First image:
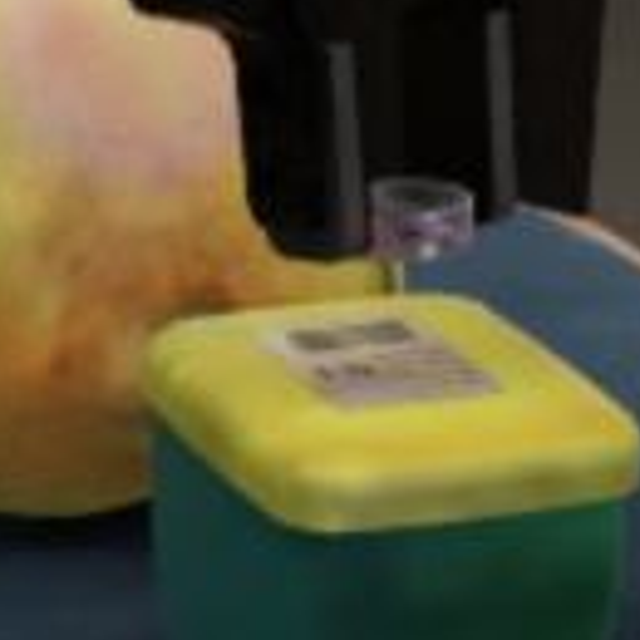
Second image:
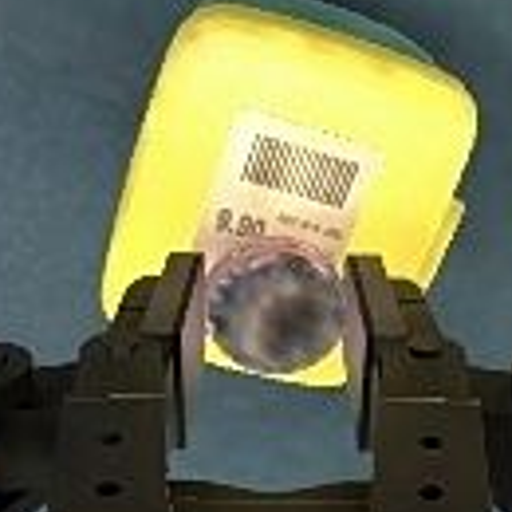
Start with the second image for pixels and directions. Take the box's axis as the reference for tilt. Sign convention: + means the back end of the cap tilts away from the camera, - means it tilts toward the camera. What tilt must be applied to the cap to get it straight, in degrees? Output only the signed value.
+5

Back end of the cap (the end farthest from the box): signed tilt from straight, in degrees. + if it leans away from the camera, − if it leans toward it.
-5°
